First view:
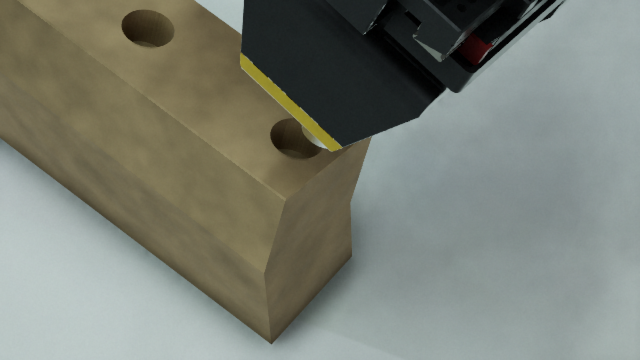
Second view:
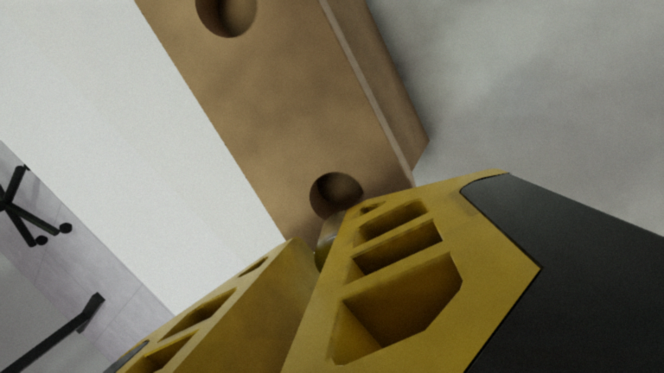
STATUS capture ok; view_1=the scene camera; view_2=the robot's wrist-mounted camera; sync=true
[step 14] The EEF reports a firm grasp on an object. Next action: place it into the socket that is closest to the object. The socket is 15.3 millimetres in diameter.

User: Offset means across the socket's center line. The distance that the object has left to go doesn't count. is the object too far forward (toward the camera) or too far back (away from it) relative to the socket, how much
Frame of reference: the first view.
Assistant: too far forward, 2.8 mm
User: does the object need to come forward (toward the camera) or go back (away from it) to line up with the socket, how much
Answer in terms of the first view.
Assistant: back, 2.8 mm
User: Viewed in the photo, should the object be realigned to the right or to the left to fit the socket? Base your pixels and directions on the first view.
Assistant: Left
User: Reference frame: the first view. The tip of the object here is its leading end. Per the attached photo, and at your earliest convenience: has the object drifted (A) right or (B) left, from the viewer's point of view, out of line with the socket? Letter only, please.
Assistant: A
